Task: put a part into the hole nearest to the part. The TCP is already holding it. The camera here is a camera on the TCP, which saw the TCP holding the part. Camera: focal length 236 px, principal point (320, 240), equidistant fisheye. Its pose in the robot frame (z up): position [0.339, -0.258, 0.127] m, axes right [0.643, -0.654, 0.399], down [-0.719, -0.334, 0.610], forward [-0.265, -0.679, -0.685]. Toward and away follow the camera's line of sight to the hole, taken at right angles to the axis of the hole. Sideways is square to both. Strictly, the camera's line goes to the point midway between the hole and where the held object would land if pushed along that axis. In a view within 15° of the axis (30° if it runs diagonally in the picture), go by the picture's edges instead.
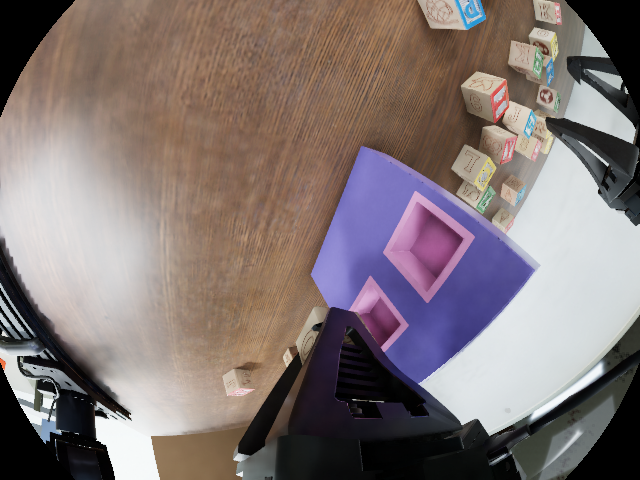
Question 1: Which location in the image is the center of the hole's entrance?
(372, 320)

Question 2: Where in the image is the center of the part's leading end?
(357, 347)

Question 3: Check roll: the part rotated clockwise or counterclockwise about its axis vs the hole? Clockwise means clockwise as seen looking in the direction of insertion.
counterclockwise

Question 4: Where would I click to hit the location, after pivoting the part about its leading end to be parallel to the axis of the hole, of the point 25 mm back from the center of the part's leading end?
(319, 358)

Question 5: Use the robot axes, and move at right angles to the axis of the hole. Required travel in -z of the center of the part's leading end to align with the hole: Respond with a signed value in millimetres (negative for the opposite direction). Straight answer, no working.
11.3

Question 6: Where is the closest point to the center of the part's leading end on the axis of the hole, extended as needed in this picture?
(353, 325)

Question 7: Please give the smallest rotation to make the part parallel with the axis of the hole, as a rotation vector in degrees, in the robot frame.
[13, 6, 8]

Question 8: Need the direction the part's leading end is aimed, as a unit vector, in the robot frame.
[0.27, -0.93, 0.24]

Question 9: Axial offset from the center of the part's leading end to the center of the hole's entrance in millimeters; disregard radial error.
15.2 mm

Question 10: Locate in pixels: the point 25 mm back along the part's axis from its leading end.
(318, 345)

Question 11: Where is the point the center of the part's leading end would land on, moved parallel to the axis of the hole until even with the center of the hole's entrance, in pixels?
(376, 341)

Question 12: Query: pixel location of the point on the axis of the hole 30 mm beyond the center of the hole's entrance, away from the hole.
(331, 330)
